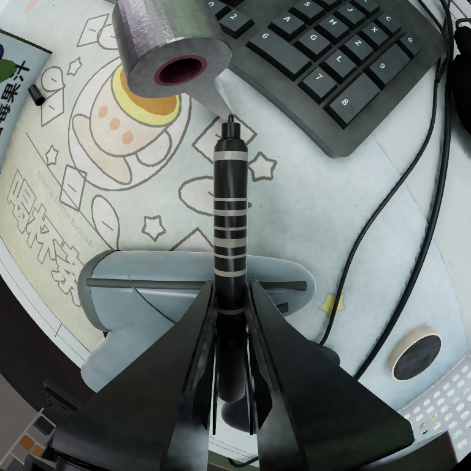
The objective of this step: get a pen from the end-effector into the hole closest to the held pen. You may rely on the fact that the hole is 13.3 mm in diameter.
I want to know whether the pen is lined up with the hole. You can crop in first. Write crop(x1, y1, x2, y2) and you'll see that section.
crop(110, 30, 360, 280)
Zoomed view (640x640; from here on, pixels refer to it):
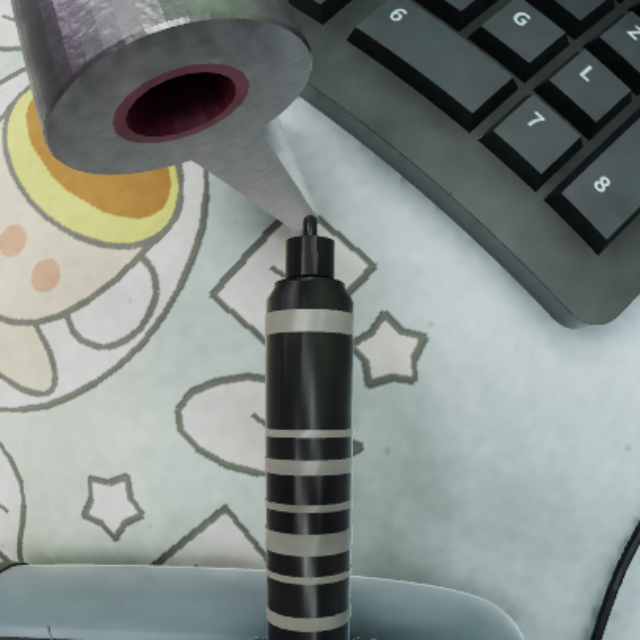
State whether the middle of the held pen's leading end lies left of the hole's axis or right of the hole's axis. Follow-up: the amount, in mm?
10.4 mm right
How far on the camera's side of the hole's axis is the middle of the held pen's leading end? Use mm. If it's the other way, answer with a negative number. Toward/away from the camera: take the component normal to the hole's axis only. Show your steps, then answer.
Leading end at [310, 214], hole at [181, 106]
Gap along the axis ≈ 13.1 mm
Pushed straight in, it lands at [281, 139]
Its miss has a component of 65.2 px farther from the camera
Scale that way ≈ 3.29 px/mm
Offset = 65.2 / 3.29 = 19.8 mm
=> -19.8
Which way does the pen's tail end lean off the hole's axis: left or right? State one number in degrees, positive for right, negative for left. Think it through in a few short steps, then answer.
Leading end at [310, 214]
50 mm back along its center line: [308, 557]
If it were straight, that would be at [422, 538]
The difference has a component of 114.5 px left
At about 6.81 px/mm, that's 114.5 / 6.81 = 16.8 mm
Its tail end leans asin(16.8 / 50) = 20° that way, so its leading end points right
=> -20
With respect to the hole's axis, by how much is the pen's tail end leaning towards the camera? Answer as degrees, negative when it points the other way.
+1
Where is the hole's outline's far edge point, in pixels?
[194, 128]
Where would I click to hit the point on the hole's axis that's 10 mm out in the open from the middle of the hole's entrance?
[206, 173]
